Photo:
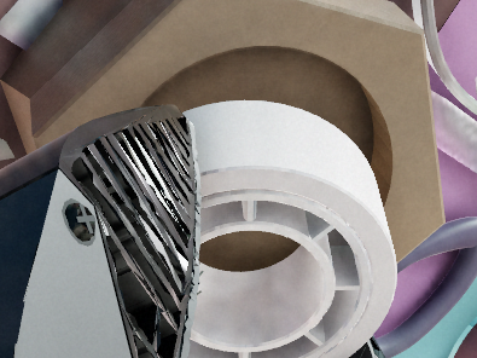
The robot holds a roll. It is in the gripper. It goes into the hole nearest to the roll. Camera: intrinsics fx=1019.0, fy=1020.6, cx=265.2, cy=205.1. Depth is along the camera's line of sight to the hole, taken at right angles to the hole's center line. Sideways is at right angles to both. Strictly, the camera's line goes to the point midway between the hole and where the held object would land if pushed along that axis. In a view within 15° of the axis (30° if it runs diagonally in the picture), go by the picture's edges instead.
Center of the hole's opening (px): (254, 183)
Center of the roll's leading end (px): (242, 217)
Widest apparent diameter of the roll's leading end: 277 px
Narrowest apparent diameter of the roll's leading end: 217 px
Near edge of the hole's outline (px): (201, 59)
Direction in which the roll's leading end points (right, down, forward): [-0.07, -0.61, 0.79]
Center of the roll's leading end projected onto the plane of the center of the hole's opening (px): (229, 187)
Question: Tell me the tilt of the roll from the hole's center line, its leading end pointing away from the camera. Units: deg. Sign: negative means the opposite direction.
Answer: -5
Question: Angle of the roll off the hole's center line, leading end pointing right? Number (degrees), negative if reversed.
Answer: 11
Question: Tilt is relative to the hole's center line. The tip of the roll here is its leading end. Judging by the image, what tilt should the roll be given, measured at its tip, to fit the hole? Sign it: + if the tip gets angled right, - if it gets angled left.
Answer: -11°
